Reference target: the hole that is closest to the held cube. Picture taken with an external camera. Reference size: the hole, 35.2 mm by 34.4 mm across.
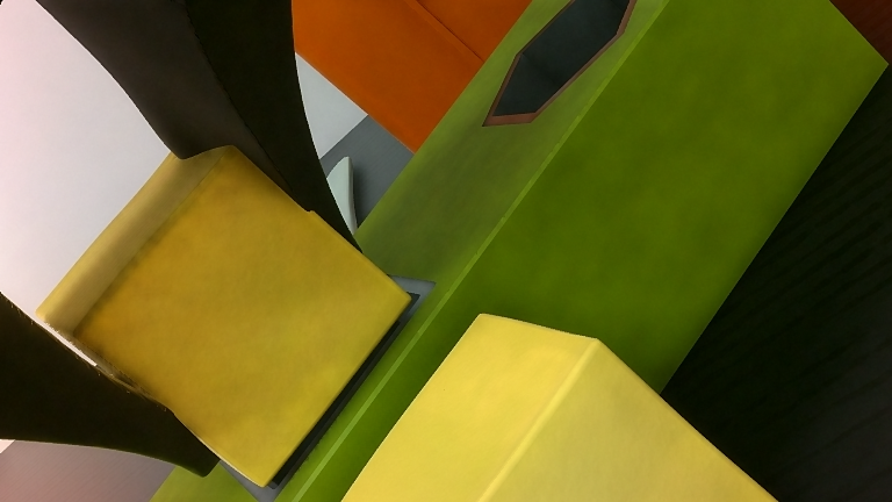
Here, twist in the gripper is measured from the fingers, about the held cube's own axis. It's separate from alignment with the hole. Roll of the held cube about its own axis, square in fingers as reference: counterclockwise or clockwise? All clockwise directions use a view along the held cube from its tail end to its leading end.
Clockwise
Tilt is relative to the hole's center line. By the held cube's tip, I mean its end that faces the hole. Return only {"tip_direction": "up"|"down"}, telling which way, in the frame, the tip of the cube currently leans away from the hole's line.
{"tip_direction": "down"}
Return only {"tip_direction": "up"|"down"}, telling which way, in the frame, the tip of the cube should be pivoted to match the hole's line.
{"tip_direction": "up"}
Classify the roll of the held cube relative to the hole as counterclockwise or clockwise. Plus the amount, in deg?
Counterclockwise, 2°
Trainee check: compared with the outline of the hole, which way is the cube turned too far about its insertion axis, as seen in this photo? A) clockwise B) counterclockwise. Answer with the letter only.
B
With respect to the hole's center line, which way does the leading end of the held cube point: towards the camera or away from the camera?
Away
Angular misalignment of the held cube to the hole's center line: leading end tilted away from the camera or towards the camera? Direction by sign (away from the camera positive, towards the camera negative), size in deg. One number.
+4
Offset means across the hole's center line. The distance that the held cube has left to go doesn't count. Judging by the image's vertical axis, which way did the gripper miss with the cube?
Down
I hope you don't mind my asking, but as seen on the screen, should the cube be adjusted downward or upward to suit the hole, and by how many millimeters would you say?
Upward, 1.4 mm
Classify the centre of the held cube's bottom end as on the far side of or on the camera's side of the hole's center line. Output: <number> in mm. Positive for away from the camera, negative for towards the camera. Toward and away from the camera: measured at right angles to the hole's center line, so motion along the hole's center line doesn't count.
-4.2
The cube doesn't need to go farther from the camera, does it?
Yes, it does.
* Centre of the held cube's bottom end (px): x=301, y=375
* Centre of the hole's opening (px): x=316, y=375
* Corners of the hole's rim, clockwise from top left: x=351, y=277, x=421, y=295, x=274, y=492, x=223, y=445
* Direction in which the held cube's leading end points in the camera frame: [0.67, 0.64, 0.37]
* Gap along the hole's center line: 3.1 mm
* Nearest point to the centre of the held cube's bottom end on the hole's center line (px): x=301, y=363
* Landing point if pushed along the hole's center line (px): x=317, y=387
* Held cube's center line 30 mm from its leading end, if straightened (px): x=145, y=254
